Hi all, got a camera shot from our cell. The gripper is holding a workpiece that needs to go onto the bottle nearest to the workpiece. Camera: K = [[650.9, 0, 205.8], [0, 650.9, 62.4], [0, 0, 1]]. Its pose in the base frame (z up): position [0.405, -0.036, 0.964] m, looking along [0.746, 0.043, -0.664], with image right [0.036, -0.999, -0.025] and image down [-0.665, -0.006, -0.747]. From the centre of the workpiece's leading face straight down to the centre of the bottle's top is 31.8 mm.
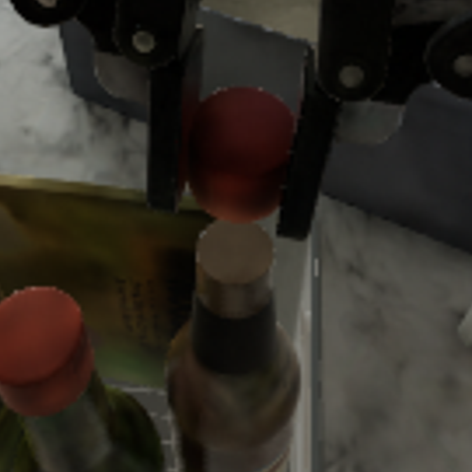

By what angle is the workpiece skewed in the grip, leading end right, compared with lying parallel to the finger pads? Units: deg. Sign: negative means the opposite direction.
-1
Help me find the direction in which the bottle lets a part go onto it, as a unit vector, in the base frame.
[0.00, 0.00, -1.00]
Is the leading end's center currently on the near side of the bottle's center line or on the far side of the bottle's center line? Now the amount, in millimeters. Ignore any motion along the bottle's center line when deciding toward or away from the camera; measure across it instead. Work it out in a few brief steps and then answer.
Leading end at (238, 175), bottle at (235, 249)
Gap along the axis ≈ 31.8 mm
Pushed straight on, it lands at (237, 249)
Its miss has a component of 0.2 px to the near side
Scale that way ≈ 3.21 px/mm
Offset = 0.2 / 3.21 = 0.1 mm
Answer: 0.1 mm to the near side
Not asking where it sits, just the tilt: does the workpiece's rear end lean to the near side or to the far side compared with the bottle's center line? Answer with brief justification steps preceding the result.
If it were straight, the workpiece would be seen about 38° from end-on
It's seen about 32° from end-on
Its rear end leans 38 - 32 = 6° to the near side, so its leading end points to the far side
Answer: near side
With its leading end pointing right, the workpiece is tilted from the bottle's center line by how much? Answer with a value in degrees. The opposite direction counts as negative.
-4
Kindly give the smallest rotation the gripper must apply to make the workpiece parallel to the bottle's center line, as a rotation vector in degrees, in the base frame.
[-3, 7, 0]
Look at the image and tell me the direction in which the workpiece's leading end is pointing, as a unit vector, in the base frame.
[0.12, 0.06, -0.99]
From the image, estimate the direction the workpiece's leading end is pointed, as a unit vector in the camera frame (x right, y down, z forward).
[-0.03, 0.66, 0.75]
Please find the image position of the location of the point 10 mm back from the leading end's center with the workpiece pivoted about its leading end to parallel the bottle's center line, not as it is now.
(239, 148)
